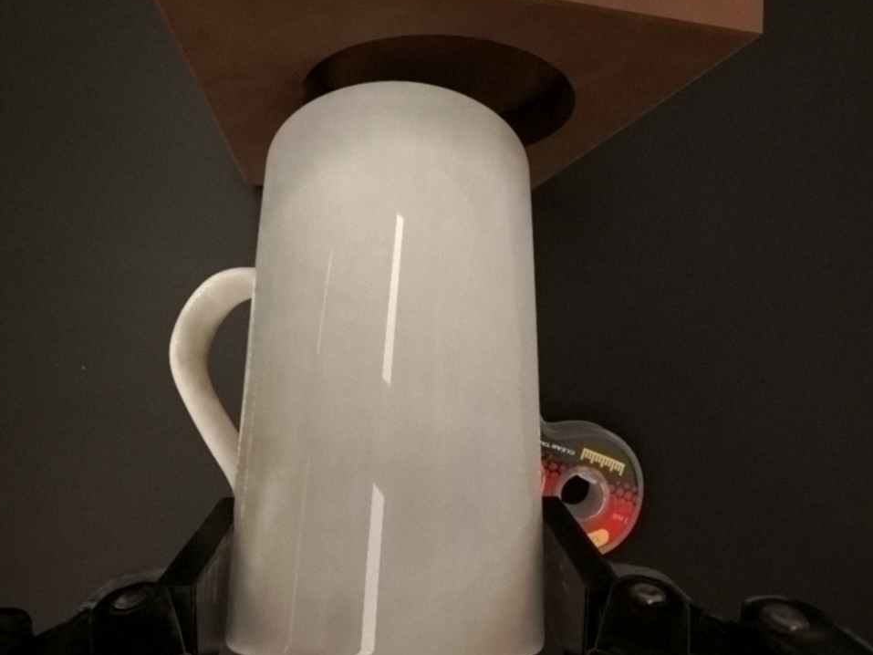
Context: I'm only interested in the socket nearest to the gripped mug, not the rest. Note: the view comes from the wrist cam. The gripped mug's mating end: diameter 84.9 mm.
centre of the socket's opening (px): (436, 112)
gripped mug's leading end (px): (398, 186)
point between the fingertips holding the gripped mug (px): (389, 521)
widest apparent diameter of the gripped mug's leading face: 262 px
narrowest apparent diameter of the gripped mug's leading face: 177 px
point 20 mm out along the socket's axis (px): (433, 173)
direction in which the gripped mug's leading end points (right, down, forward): [0.01, -0.90, 0.45]
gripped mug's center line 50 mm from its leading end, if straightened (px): (390, 336)
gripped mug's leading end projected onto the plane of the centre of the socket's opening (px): (401, 117)
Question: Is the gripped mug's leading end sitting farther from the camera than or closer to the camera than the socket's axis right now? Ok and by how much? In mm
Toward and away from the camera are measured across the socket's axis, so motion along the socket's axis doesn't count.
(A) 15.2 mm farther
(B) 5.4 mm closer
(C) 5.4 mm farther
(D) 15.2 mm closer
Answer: C
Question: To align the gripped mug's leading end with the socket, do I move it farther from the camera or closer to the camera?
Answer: closer
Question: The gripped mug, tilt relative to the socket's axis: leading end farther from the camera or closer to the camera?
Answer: farther
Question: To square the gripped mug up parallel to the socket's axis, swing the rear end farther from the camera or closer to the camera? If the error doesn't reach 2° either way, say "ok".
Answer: farther
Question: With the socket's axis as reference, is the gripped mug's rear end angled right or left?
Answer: right
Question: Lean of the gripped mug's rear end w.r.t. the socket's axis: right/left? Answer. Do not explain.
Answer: right
